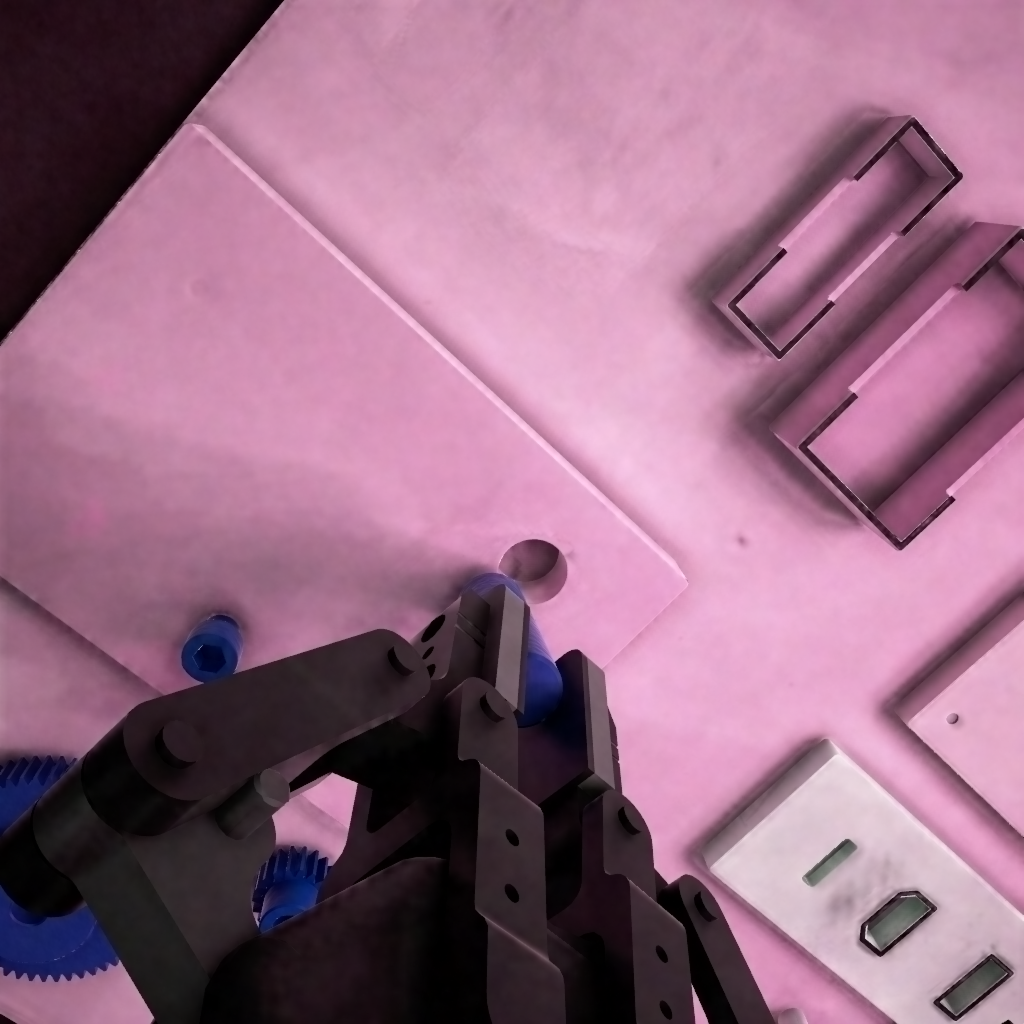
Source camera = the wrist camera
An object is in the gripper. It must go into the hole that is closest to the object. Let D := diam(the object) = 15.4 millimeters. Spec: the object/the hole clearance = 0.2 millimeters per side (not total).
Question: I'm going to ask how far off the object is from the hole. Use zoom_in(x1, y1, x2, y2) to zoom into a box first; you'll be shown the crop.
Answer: zoom_in(380, 460, 650, 730)
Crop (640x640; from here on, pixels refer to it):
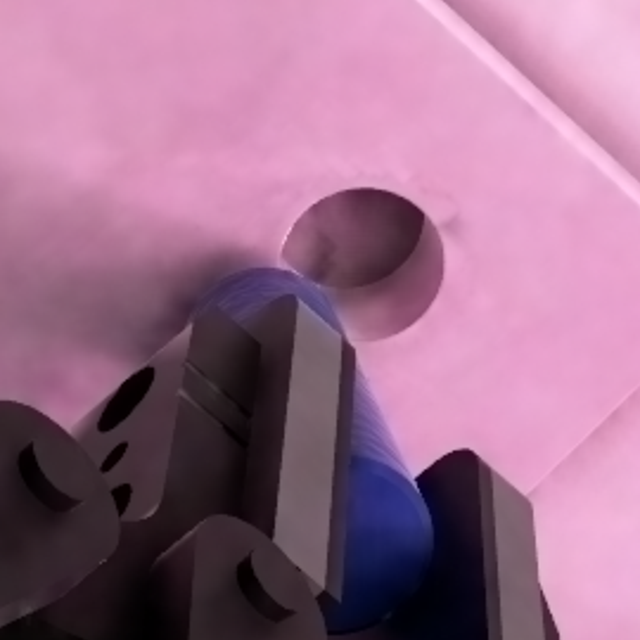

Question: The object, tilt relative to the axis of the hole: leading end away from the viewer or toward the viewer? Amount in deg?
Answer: away, 2.5°

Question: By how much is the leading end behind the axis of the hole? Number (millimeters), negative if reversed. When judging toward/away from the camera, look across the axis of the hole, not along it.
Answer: 4

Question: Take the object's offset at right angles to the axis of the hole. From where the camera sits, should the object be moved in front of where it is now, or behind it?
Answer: in front

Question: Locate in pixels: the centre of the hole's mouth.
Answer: (361,266)

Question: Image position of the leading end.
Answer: (261,340)

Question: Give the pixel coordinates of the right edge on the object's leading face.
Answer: (337,320)

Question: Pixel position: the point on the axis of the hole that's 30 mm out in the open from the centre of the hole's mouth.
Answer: (397,392)

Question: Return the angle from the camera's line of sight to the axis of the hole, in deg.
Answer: 22.3°

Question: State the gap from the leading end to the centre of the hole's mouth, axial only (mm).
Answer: 4 mm

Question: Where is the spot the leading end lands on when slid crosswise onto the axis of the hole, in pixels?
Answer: (366,282)

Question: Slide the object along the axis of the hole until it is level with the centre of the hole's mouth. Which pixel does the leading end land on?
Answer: (258,324)

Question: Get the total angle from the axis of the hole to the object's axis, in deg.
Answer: 4.7°
